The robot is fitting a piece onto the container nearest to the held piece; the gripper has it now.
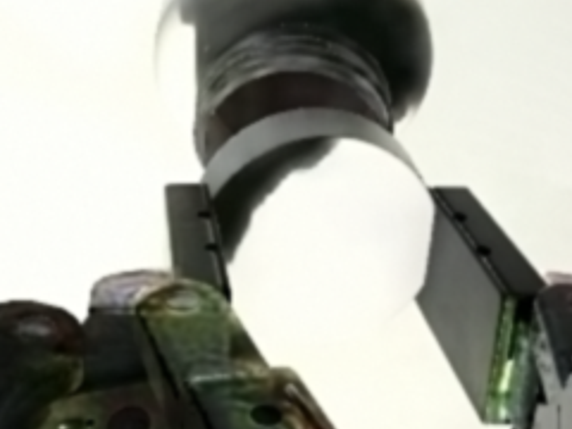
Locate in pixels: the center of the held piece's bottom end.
[306, 213]

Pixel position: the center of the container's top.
[292, 145]

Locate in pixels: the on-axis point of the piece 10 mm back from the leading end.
[317, 242]

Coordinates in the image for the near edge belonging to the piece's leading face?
[299, 108]

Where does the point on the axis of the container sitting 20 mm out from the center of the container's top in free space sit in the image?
[294, 217]

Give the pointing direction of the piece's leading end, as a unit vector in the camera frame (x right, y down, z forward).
[-0.01, -0.39, 0.92]

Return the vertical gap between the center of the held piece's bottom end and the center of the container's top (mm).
14.2

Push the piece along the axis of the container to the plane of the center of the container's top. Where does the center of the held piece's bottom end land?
[304, 163]

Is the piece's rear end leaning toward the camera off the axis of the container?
Yes

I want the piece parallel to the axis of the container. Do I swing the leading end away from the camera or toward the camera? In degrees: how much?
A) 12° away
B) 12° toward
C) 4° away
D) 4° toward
B

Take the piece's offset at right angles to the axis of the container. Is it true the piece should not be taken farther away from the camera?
Yes

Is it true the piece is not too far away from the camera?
No

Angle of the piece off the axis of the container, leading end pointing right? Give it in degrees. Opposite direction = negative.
-9

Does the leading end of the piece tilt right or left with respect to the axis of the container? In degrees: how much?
9° left

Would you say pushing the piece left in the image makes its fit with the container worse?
No

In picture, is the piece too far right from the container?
Yes
